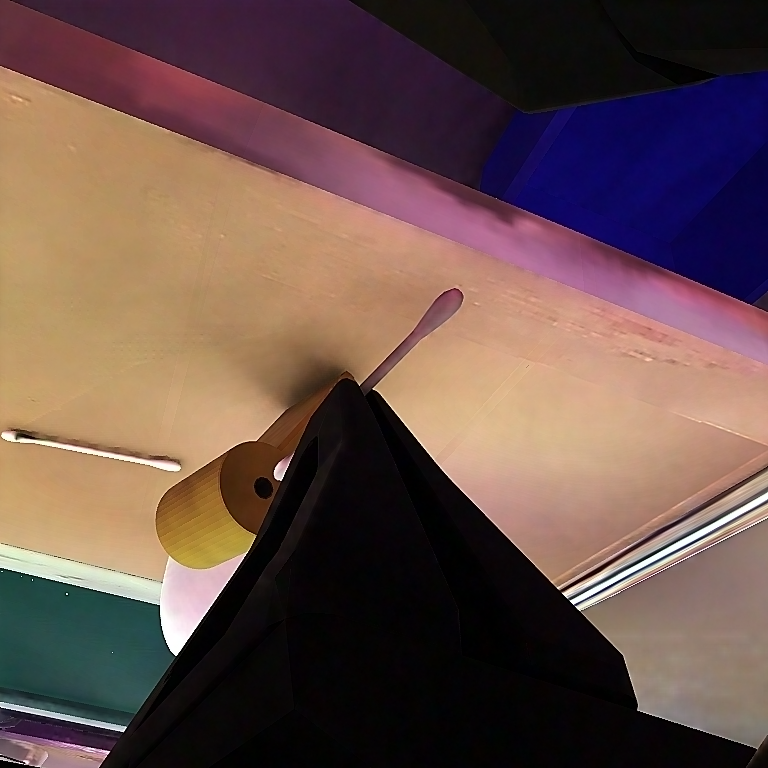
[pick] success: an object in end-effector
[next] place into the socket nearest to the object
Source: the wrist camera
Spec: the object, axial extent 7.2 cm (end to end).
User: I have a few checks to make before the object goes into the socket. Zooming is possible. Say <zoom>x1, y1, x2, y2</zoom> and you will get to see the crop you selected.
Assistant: <zoom>190, 430, 330, 570</zoom>
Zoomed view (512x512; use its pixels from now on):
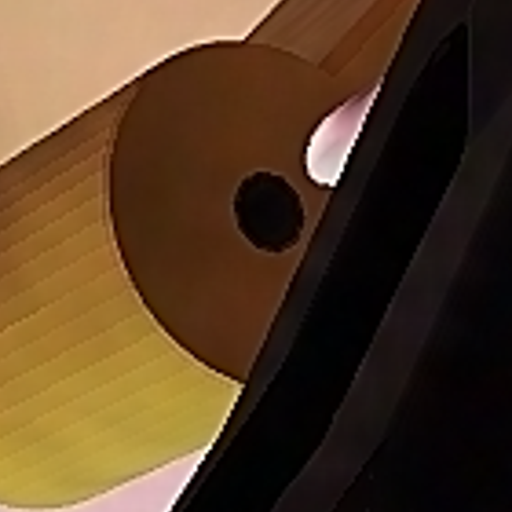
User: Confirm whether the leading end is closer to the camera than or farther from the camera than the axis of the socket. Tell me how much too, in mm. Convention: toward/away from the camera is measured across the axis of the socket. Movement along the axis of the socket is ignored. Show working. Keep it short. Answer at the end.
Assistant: Leading end at (319, 171), socket at (269, 212)
Gap along the axis ≈ 17.6 mm
Pushed straight in, it lands at (178, 249)
Its miss has a component of 98.4 px closer to the camera
Scale that way ≈ 11.41 px/mm
Offset = 98.4 / 11.41 = 8.6 mm
Answer: closer, 8.6 mm
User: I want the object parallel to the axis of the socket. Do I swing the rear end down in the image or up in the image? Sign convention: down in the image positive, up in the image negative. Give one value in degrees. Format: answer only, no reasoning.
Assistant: 10
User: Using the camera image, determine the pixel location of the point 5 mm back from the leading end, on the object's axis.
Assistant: (353, 136)
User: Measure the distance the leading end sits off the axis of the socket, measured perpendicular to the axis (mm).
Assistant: 8.7 mm
